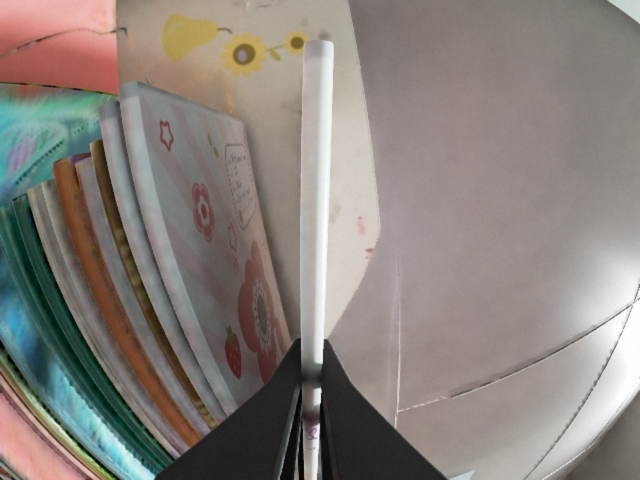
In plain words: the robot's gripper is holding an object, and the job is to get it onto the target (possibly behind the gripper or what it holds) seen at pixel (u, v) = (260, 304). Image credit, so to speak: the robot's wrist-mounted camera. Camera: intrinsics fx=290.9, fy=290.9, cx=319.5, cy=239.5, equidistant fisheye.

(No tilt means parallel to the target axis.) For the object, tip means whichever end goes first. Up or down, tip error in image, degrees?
Up 11°
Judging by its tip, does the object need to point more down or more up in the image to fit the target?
down
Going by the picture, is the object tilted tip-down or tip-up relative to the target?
tip-up
